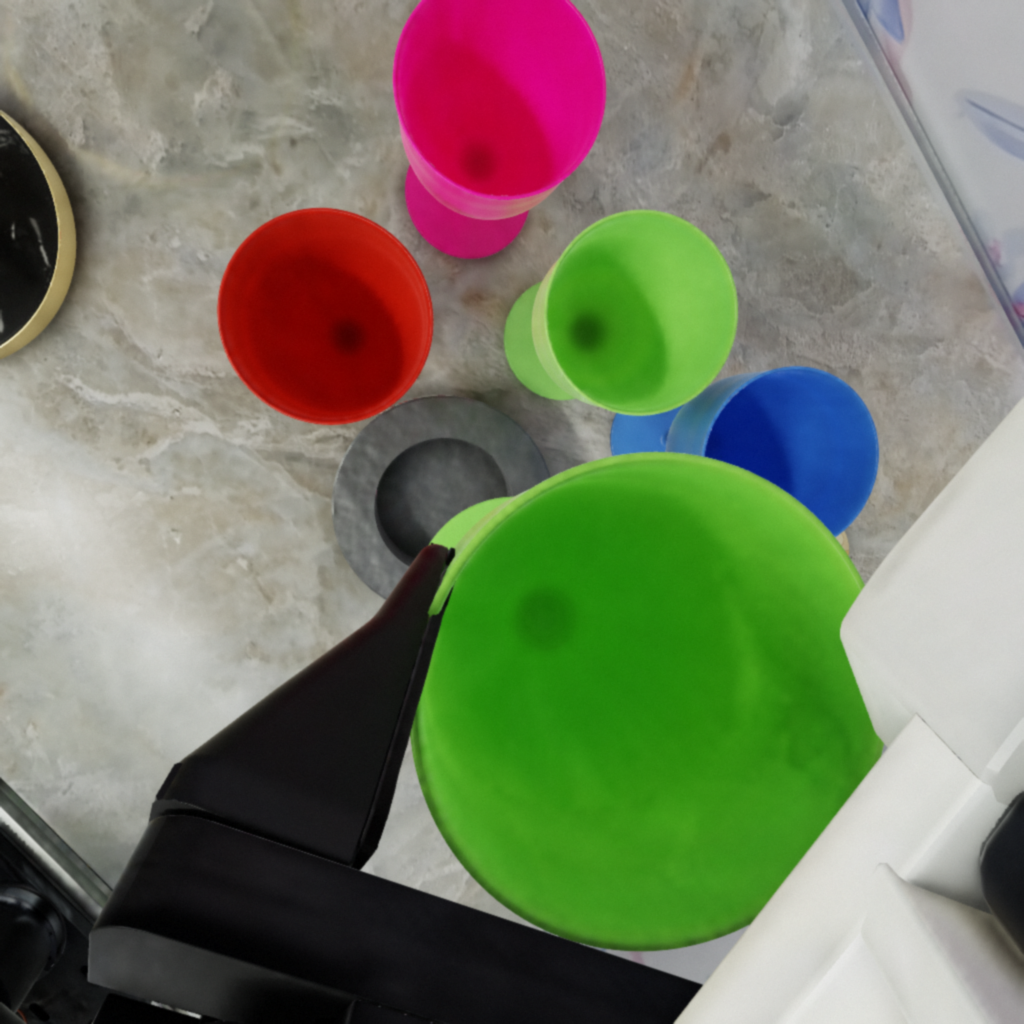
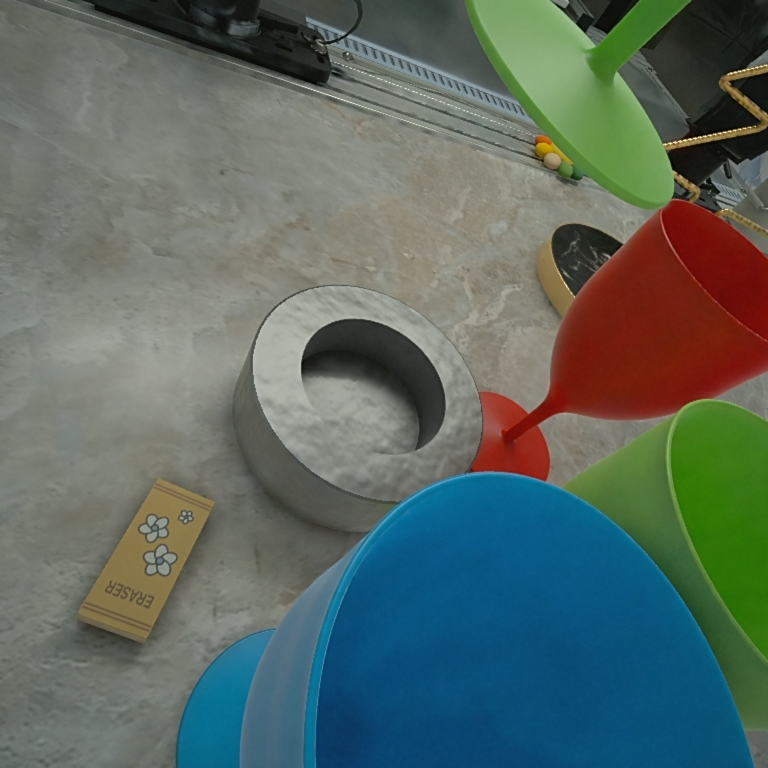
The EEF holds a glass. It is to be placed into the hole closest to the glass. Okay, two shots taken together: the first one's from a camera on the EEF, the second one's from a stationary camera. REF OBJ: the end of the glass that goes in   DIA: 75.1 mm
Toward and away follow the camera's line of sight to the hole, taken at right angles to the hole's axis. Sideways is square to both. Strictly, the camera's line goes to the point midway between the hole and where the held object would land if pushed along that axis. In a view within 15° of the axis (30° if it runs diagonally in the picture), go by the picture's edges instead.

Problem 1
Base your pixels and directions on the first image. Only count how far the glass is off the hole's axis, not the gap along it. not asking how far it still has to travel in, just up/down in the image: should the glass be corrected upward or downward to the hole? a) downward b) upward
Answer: b
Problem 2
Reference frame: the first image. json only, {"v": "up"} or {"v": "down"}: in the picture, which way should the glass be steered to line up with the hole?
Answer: {"v": "up"}
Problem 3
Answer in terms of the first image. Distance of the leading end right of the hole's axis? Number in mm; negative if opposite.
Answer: 18
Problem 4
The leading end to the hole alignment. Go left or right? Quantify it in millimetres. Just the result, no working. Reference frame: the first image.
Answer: left, 18 mm
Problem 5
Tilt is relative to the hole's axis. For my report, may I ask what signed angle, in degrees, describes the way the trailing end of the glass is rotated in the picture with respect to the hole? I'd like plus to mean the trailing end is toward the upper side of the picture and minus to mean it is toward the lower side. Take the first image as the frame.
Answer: +9.4°
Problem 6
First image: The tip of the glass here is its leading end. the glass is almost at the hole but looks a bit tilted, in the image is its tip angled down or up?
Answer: its tip is angled down.
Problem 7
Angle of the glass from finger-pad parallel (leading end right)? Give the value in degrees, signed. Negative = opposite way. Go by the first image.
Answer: 0.3
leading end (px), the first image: (513, 595)
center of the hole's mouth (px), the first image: (445, 507)
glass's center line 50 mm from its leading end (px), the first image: (536, 611)
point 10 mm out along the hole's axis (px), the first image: (445, 510)
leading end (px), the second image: (575, 90)
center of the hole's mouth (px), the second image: (377, 382)
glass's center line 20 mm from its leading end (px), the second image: (646, 18)
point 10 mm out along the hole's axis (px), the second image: (385, 371)
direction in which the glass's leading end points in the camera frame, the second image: [-0.55, 0.41, 0.73]
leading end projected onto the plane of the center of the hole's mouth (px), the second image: (347, 396)
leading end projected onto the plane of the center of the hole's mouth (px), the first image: (476, 522)
